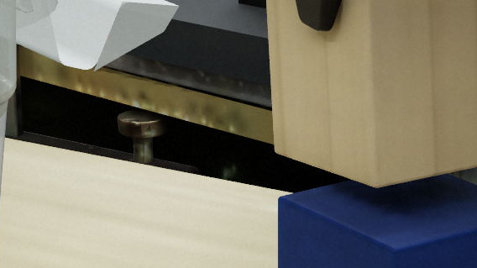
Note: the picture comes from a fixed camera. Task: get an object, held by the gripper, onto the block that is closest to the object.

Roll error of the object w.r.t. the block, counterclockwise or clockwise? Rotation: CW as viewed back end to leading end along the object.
clockwise
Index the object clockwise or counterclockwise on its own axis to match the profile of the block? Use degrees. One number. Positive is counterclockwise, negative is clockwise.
4
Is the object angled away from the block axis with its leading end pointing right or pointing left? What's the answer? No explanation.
right
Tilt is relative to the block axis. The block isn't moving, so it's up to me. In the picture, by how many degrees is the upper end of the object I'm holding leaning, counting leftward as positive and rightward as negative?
3°
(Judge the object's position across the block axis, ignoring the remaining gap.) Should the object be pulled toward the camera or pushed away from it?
pulled
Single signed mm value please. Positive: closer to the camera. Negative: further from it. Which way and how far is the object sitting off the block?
-10.3
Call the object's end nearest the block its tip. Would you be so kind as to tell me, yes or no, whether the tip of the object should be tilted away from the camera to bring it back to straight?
Yes
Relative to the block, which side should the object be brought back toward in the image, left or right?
Right
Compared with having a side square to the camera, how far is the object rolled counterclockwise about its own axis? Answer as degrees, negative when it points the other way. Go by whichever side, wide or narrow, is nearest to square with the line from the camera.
34
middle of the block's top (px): (409, 203)
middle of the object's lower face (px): (402, 154)
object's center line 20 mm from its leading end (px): (399, 82)
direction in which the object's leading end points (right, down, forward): [0.07, 0.97, 0.25]
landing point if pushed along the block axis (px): (401, 190)
